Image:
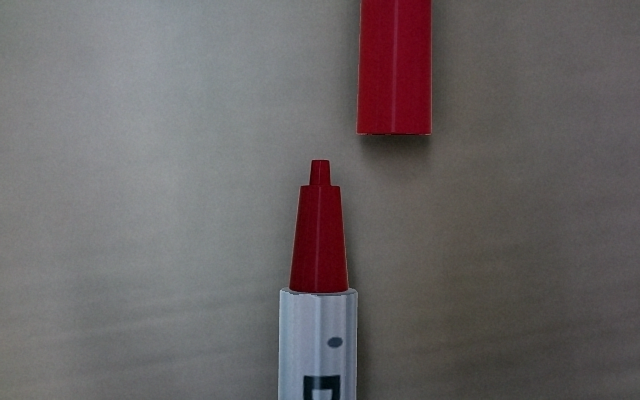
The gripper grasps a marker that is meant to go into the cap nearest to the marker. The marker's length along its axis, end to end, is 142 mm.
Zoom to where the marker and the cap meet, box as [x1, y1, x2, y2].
[120, 10, 510, 400]
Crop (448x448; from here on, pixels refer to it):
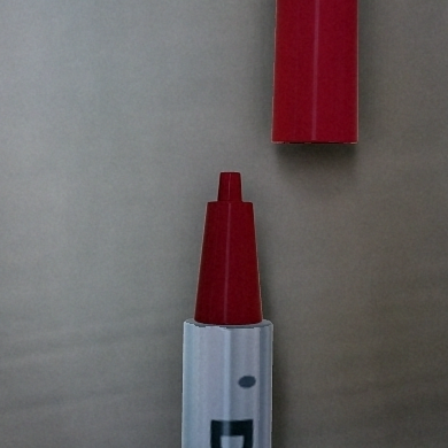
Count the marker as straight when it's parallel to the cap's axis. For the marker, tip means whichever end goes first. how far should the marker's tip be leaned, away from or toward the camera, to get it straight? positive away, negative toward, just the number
-6°
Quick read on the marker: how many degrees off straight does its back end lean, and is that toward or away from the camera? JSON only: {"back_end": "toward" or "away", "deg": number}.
{"back_end": "toward", "deg": 6}
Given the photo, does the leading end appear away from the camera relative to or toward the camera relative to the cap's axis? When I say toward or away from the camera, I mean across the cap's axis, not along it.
Toward
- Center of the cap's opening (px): (314, 142)
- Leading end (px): (230, 172)
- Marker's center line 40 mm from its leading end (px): (227, 404)
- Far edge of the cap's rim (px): (312, 143)
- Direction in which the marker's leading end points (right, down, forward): [0.01, -1.00, 0.02]
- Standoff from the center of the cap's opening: 6 mm
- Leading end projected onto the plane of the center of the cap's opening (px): (230, 140)
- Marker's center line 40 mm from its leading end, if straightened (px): (228, 398)
